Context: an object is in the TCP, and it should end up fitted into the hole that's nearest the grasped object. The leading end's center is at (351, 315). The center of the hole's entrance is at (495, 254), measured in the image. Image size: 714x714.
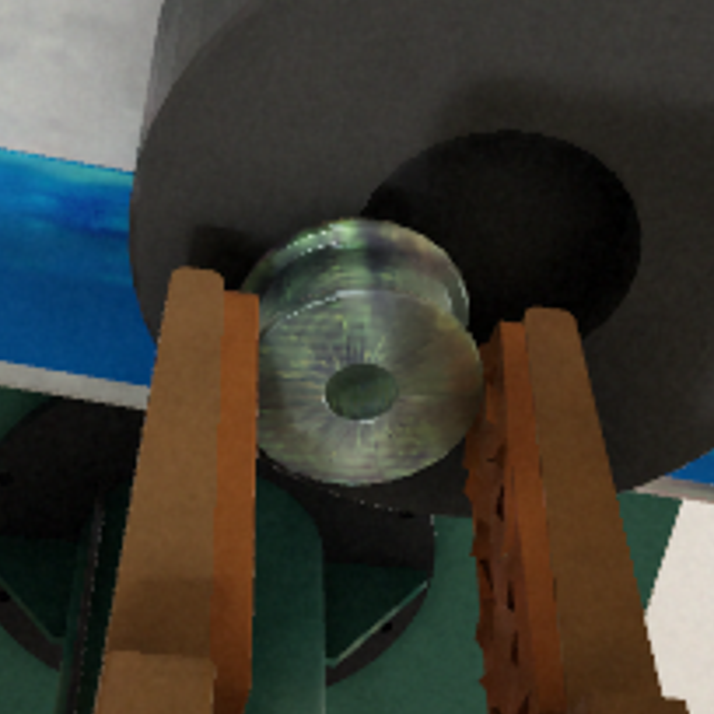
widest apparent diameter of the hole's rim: 293 px
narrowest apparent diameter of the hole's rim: 235 px
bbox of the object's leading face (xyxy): [235, 217, 467, 405]
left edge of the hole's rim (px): (351, 269)
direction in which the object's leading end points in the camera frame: [-0.04, -0.54, 0.84]
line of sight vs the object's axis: 37°
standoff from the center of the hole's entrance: 1.5 mm
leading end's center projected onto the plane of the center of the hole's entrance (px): (351, 304)
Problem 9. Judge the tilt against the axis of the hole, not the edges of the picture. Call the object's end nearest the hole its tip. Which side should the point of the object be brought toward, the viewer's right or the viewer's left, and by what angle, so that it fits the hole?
The viewer's right, 3°
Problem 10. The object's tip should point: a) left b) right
b
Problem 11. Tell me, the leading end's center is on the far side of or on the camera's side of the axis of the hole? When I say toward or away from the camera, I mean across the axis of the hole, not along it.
far side
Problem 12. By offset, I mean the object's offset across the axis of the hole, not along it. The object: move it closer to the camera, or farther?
Closer
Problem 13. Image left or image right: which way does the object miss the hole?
Image left
